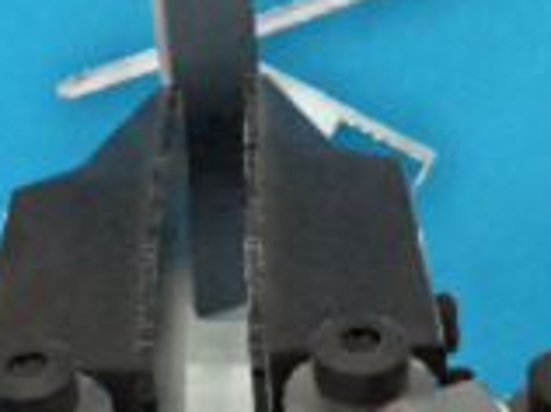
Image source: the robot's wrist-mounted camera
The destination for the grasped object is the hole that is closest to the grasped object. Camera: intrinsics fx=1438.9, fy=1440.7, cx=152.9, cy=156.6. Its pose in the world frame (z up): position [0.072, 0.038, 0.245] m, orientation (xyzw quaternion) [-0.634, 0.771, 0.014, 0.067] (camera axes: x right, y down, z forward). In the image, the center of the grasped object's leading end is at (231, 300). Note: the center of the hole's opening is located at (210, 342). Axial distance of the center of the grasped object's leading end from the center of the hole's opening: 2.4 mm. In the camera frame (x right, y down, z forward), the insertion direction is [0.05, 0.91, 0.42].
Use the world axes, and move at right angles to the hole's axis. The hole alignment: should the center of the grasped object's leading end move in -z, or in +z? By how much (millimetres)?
4 mm +z

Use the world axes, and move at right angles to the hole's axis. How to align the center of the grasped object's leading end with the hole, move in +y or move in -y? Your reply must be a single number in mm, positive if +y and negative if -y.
3

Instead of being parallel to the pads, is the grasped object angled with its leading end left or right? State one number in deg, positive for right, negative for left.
0.8

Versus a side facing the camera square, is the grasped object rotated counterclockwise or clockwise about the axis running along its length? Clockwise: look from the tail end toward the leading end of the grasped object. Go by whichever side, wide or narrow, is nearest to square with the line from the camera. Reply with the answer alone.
Counterclockwise

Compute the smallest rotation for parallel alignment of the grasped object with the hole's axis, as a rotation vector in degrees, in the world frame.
[2, 1, -3]

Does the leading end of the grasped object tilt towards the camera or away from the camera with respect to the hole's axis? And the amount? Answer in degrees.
0.6 degrees away

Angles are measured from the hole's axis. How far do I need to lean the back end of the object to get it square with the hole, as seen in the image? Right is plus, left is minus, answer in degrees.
3.4°

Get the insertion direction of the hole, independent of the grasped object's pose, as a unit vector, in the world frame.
[-0.86, 0.17, -0.48]

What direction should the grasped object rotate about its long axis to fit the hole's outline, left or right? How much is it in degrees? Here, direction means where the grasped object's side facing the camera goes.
26.3 degrees left

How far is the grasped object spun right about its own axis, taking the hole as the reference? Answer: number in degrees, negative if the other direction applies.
26.3

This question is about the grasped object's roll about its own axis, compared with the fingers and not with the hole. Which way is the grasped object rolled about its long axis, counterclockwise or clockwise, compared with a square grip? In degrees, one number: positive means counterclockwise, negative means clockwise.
22.8

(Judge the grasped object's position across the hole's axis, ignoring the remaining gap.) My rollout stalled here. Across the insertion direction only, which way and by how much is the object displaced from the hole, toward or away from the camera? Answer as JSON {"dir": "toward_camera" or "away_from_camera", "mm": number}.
{"dir": "away_from_camera", "mm": 5}

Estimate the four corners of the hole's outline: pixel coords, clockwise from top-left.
(148, 320), (279, 321), (276, 365), (139, 363)

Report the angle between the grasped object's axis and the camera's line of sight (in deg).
58.6

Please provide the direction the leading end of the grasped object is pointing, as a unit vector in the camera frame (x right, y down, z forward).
[0.11, 0.90, 0.43]

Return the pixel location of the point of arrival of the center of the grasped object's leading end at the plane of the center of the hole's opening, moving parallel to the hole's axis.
(232, 318)

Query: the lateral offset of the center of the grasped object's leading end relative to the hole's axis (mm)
5
